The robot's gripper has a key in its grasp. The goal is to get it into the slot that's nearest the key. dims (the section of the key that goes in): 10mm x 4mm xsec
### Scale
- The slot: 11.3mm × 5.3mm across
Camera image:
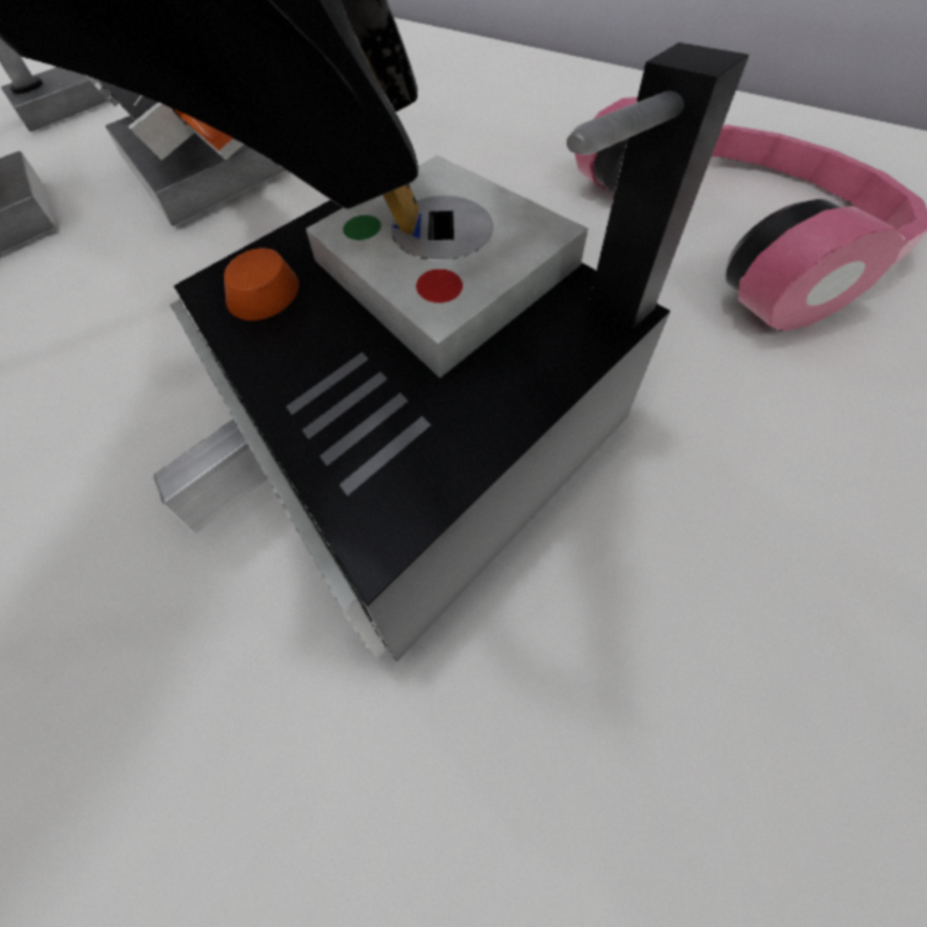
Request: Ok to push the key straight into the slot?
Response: Not yet. Tilt the key's upper end 16 degrees right, pivoting on its bottom. Turn it 9 degrees counterclockwise, as seen from its upper end. Move the key 8 mm right. Then push it straight in.
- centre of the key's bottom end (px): (413, 225)
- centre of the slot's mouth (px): (440, 225)
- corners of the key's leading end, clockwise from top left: (411, 215), (420, 214), (415, 235), (405, 236)
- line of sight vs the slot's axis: 50 degrees
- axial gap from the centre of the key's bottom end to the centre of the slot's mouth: 1 mm
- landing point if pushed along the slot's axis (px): (413, 228)
